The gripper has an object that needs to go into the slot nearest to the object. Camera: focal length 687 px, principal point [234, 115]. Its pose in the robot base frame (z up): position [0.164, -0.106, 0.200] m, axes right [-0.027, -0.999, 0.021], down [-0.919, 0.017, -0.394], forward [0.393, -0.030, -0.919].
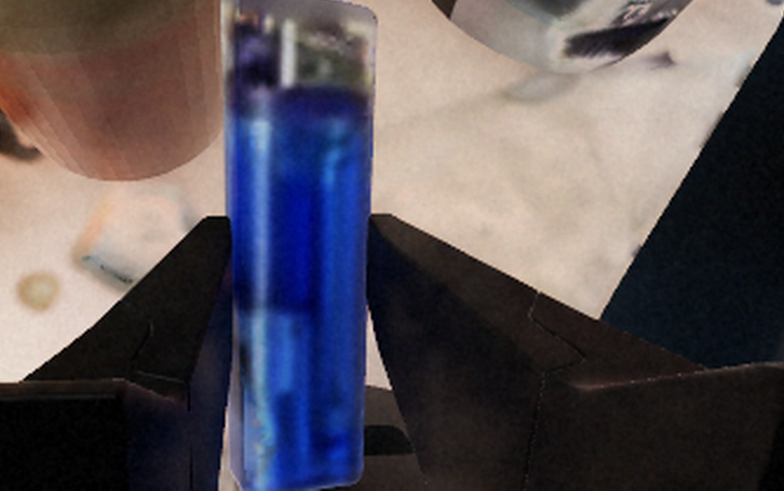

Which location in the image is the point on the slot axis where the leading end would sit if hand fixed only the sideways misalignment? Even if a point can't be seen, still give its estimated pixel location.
[351, 430]

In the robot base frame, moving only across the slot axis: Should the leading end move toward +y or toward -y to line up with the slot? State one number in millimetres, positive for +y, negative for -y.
-12.4

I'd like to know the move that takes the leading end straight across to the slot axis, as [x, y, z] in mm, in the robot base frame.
[6.9, -12.4, -12.3]

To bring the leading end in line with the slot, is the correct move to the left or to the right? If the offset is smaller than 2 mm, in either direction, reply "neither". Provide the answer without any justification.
Right

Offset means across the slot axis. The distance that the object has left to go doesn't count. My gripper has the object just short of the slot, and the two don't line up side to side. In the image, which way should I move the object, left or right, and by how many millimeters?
Right, 9.9 mm

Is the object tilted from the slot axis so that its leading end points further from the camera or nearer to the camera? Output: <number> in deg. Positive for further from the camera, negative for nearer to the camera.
+2

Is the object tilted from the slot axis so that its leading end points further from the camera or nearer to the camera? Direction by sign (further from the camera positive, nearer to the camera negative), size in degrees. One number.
+2

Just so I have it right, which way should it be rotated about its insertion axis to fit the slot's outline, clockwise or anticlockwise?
Clockwise

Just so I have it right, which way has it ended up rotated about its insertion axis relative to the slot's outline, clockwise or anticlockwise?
Anticlockwise

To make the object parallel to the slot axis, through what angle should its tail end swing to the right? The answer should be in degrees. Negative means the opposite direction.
-1

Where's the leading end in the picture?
[295, 479]

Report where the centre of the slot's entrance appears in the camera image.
[351, 440]

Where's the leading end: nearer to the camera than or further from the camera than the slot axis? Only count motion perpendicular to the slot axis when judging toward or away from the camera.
Nearer

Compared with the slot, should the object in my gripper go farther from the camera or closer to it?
It should go farther from the camera.

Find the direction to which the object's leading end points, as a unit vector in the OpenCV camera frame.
[0.01, 0.99, 0.15]

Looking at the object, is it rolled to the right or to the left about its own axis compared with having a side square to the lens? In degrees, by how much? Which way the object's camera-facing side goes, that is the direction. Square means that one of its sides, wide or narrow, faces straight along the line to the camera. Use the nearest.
18° right

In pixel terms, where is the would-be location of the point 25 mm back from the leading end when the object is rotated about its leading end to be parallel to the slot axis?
[294, 337]

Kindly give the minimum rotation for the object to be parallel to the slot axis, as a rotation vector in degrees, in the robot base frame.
[0, 2, 0]

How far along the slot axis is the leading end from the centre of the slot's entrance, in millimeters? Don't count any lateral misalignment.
2.1 mm

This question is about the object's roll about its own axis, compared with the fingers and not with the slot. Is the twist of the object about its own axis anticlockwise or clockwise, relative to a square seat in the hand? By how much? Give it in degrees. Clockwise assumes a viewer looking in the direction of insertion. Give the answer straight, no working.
11° anticlockwise
